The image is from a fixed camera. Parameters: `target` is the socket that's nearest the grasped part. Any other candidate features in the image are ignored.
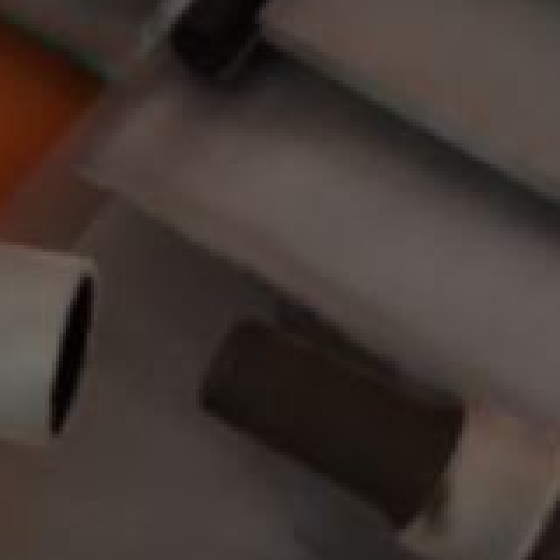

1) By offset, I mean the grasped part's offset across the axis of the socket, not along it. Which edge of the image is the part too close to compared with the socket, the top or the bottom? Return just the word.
top
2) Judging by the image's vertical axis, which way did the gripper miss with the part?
Up
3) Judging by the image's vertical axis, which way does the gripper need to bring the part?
Down
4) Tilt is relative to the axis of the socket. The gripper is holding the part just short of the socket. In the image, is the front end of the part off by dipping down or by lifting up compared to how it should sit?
up
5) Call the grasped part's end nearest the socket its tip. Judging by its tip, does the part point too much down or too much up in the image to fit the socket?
up
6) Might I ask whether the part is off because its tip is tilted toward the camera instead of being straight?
Yes
